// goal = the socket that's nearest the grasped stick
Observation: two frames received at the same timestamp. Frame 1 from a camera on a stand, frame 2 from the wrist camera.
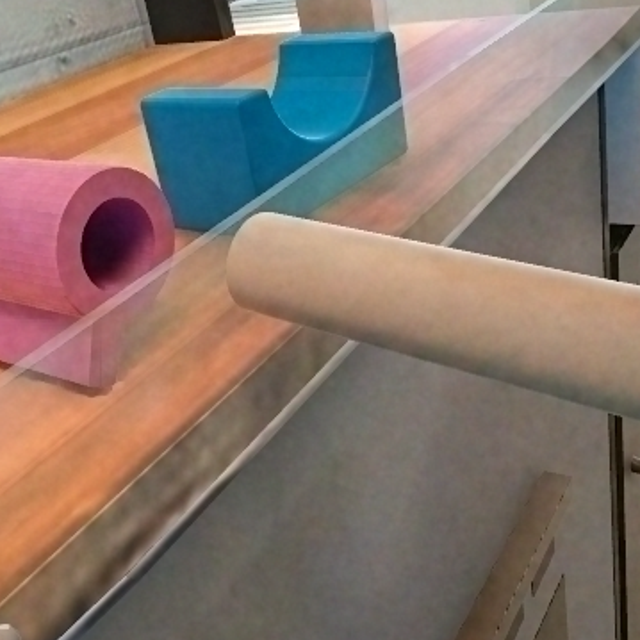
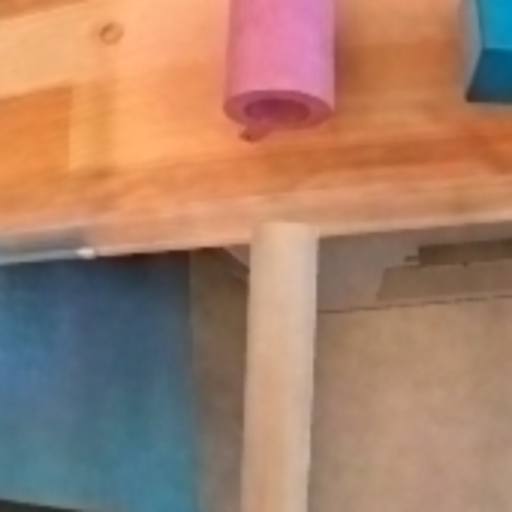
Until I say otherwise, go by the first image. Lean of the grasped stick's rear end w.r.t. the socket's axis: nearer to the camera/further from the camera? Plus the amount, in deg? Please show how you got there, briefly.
If it were straight, the grasped stick would be seen about 51° from end-on
It's seen about 52° from end-on
Its rear end leans 52 - 51 = 1° further from the camera, so its leading end points nearer to the camera
Final answer: further, 1 degree
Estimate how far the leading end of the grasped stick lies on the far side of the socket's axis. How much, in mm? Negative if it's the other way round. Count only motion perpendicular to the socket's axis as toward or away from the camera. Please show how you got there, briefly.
The first image: leading end at (257, 261), socket at (119, 245)
The second image: leading end at (284, 225), socket at (277, 111)
Let g be the gap along the axis, d the offset away from the first image's camera, and s the offset downward in the first image
s ≈ -0.7 mm
In the first image it looks 20.4 mm out along the axis: 0.67 g + 0.74 d = 20.4
In the second image it looks 2.6 mm across the axis (right is positive): 0.93 d - 0.36 s = 2.6
Solving: g = 27.7 mm, d = 2.5 mm
Final answer: 2.5
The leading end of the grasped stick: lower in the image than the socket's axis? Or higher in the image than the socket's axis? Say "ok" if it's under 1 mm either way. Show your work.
Leading end at (257, 261), socket at (119, 245)
Gap along the axis ≈ 27.6 mm
Pushed straight in, it lands at (131, 243)
Its miss has a component of 4.0 px toward the top of the picture
Scale that way ≈ 6.02 px/mm
Offset = 4.0 / 6.02 = 0.7 mm
Final answer: ok
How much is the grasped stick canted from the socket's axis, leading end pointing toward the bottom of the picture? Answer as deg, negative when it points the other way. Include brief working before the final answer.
Leading end at (257, 261)
50 mm back along its center line: (583, 340)
If it were straight, that would be at (586, 308)
The difference has a component of 31.4 px toward the bottom of the picture
At about 8.53 px/mm, that's 31.4 / 8.53 = 3.7 mm
Its rear end leans asin(3.7 / 50) = 4° that way, so its leading end points toward the top of the picture
Final answer: -4
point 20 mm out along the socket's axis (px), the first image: (208, 258)
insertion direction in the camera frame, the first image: [-0.79, -0.13, 0.60]
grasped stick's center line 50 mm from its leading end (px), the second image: (275, 446)
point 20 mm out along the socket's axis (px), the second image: (274, 192)
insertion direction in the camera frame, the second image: [0.04, -0.99, 0.16]
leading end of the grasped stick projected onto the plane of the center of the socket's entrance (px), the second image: (288, 112)
